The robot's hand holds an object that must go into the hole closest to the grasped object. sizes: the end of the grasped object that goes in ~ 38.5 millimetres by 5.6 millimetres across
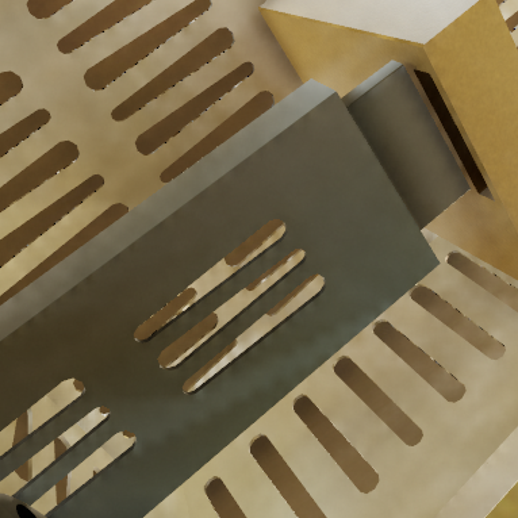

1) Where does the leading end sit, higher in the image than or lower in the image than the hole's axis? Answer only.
Higher

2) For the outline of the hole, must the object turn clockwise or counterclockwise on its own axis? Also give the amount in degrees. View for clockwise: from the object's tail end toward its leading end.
Clockwise, 0.5°

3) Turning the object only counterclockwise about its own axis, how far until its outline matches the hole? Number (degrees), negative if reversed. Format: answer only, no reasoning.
-0.5

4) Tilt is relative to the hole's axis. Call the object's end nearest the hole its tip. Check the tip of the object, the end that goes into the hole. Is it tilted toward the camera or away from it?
Toward the camera

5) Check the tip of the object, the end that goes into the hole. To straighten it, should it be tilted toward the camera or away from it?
Away from it

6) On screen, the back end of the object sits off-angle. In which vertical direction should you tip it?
Down

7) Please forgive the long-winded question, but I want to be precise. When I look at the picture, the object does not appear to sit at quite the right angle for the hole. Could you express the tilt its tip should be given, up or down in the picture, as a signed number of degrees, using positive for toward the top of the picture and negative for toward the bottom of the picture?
+2.1°
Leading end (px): (432, 126)
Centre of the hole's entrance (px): (455, 137)
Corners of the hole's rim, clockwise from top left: (412, 68), (429, 73), (495, 201), (478, 193)
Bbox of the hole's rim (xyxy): [412, 68, 495, 201]
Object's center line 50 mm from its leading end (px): (262, 261)
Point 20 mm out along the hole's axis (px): (394, 190)
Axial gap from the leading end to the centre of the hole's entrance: 0.0027 m
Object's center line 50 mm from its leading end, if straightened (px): (268, 267)
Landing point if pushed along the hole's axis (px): (440, 119)
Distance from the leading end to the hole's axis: 0.0054 m
